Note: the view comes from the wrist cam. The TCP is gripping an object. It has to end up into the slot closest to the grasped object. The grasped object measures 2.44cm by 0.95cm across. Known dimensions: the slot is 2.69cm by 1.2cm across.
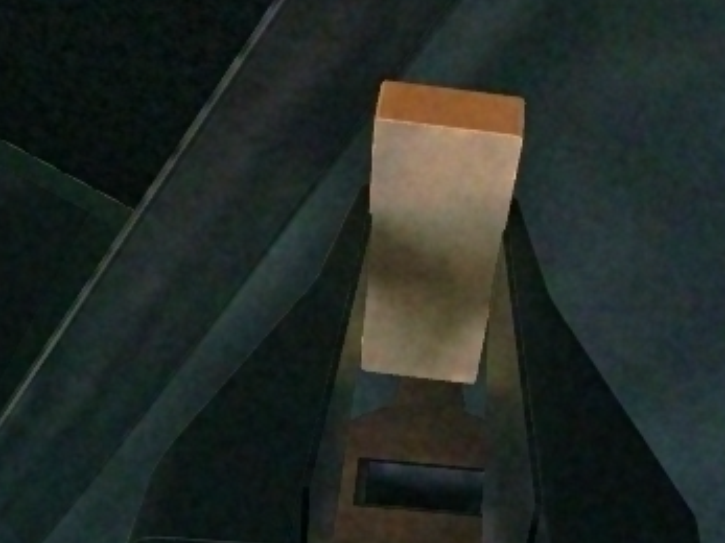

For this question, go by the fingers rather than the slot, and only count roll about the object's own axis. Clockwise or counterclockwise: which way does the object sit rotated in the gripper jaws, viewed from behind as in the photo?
Clockwise
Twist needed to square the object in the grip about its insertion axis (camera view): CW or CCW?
CCW
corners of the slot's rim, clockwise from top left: x=368, y=461, x=487, y=472, x=488, y=513, x=364, y=503
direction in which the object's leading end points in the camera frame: [-0.10, 0.68, 0.72]
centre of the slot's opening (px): x=427, y=487
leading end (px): x=420, y=358
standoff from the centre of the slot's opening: 28 mm
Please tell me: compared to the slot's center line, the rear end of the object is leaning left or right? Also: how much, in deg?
0 degrees
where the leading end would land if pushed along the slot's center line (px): x=407, y=451
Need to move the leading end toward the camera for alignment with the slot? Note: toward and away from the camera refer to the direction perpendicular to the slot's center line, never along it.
yes
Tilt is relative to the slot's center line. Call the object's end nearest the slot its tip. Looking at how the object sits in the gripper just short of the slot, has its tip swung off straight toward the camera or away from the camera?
Its tip has swung 16° away from the camera.
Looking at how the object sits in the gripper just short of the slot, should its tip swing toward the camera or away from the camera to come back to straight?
Its tip should swing 16° toward the camera.
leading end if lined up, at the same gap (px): x=441, y=393
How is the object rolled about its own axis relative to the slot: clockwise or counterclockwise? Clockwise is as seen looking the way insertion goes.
clockwise
